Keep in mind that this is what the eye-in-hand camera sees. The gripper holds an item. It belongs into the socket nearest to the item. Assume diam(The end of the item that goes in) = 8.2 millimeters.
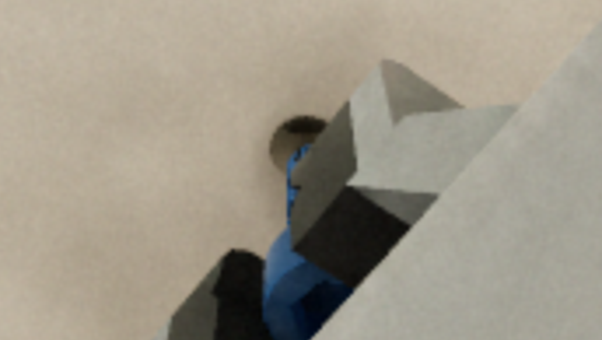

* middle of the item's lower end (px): (321, 172)
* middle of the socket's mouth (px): (305, 149)
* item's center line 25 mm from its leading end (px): (333, 294)
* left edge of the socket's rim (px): (270, 151)
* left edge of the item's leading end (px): (286, 174)
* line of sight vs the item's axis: 27.8°
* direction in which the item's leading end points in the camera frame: [-0.01, -0.41, 0.91]
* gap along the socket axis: 10.5 mm
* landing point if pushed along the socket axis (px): (319, 133)
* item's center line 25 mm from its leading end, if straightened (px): (328, 295)
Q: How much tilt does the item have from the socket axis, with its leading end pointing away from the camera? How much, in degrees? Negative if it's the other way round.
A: 0.2
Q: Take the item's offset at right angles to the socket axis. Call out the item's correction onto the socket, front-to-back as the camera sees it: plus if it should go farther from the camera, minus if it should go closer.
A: +2.2 mm
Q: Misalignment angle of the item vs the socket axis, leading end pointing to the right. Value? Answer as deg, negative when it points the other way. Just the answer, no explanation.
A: -1.1
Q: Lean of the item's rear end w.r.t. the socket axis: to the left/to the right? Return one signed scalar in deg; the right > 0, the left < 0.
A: 1.1
